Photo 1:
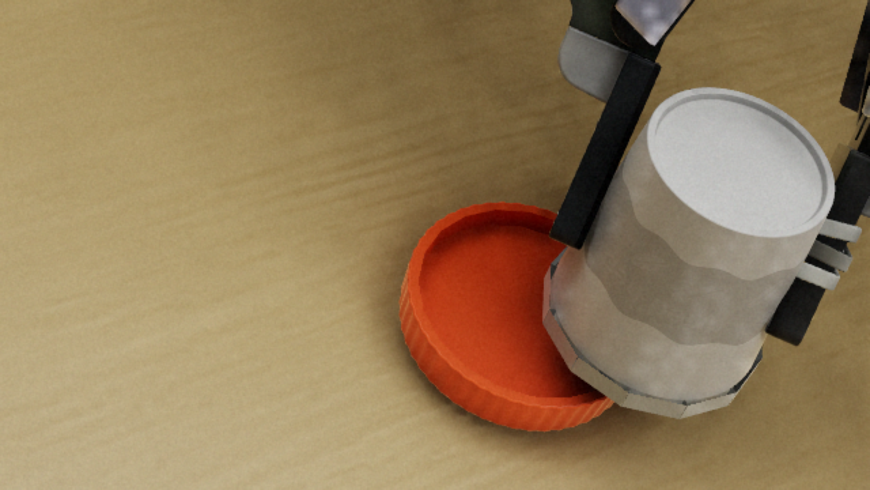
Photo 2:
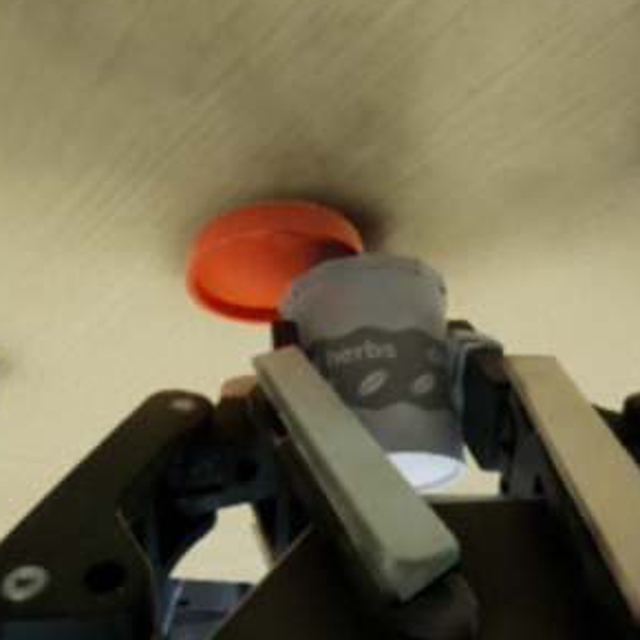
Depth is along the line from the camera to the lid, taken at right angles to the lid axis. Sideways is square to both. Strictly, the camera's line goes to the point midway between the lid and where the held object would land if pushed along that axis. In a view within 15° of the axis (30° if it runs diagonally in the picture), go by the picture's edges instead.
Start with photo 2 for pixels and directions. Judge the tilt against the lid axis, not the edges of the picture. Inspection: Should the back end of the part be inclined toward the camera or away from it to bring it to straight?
The back end should be inclined 2° away from the camera.

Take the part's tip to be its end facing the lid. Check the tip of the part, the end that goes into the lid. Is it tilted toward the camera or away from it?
Away from it

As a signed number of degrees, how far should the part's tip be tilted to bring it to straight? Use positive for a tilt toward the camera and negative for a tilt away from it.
+2°

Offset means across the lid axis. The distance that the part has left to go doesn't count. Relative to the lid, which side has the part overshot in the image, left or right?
Right
